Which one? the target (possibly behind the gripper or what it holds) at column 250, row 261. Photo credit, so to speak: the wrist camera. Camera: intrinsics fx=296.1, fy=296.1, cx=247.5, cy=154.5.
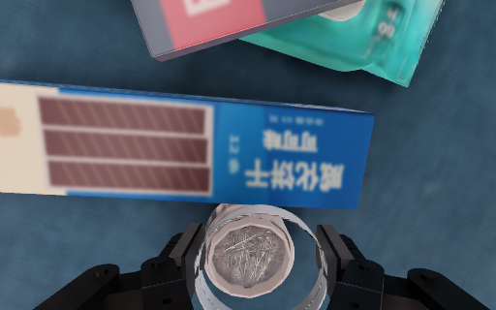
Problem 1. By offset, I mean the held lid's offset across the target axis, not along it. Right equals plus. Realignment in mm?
-5 mm

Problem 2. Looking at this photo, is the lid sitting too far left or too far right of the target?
It's sitting too far right.

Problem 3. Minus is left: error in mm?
5 mm

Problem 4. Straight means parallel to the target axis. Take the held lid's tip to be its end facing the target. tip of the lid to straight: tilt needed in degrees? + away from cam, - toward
-6°

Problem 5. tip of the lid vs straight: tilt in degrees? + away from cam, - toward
+6°

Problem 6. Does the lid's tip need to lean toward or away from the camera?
It needs to lean toward the camera.

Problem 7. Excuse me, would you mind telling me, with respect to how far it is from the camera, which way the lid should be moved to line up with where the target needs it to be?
Farther from the camera

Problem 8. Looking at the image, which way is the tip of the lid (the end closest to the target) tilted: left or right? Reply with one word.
right
